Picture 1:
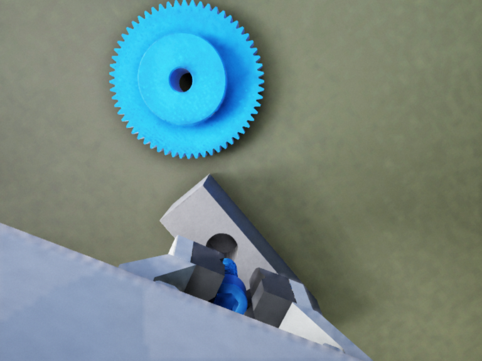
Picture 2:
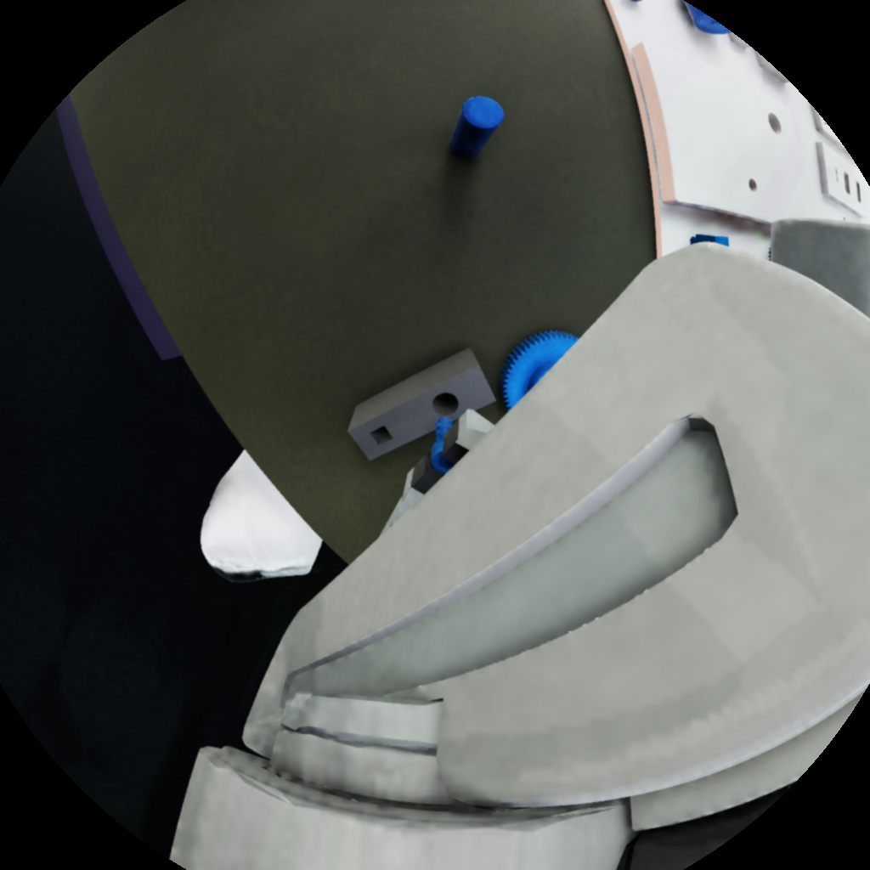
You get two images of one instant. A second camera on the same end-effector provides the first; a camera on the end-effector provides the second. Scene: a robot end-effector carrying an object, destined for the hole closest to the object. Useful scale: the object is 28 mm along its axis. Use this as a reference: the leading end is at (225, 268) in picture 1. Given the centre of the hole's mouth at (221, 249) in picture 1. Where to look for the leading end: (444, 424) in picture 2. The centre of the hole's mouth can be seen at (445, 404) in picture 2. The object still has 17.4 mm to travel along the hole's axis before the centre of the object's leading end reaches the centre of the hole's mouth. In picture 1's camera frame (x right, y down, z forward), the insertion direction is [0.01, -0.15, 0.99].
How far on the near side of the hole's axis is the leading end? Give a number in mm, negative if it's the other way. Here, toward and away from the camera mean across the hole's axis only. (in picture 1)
-0.7
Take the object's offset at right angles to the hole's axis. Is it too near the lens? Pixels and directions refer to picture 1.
No
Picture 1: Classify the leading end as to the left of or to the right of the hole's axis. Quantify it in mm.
Right, 2.2 mm
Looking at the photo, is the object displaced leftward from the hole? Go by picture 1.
No
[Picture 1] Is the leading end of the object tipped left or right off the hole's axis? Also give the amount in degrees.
Left, 3°
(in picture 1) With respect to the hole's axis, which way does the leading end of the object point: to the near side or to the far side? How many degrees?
0°
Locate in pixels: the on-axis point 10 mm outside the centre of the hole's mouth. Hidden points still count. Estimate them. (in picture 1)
(220, 258)
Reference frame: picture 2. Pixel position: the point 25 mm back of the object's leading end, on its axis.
(447, 458)
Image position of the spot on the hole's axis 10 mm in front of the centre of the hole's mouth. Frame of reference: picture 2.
(447, 413)
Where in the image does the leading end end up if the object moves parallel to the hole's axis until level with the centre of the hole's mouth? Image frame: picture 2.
(442, 407)
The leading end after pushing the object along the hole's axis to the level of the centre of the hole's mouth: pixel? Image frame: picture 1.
(227, 252)
